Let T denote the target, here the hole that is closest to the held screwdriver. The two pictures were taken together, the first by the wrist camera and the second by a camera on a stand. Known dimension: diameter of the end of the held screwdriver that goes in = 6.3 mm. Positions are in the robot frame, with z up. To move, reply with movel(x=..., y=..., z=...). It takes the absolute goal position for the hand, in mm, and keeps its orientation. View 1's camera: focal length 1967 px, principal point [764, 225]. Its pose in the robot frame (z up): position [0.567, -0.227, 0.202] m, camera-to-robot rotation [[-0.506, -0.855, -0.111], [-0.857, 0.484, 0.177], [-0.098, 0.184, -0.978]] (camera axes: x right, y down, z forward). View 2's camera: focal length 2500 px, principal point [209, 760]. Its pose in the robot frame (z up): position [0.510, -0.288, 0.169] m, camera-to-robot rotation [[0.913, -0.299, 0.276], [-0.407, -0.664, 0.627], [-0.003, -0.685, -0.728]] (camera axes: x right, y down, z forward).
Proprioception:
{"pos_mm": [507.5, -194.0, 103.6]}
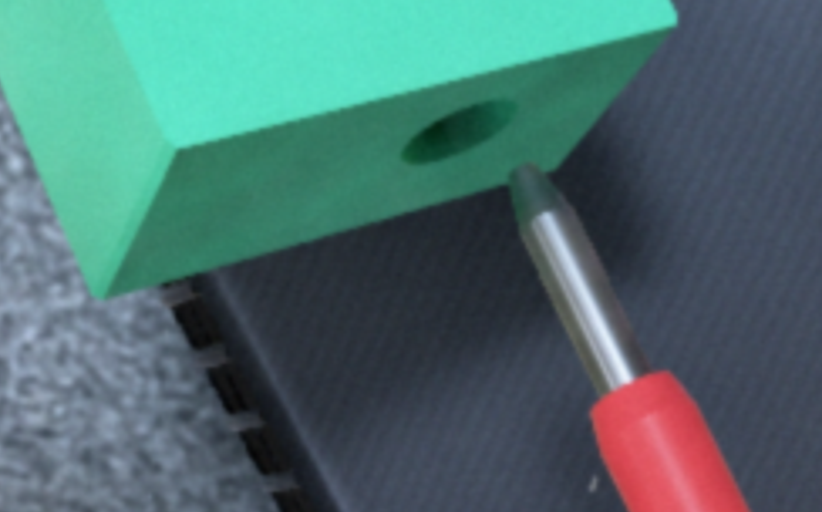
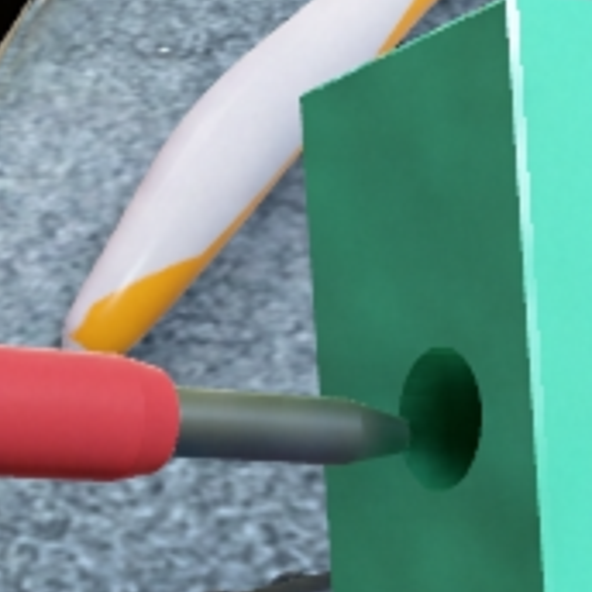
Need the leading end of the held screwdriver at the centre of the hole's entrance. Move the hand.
movel(x=511.6, y=-191.1, z=101.3)
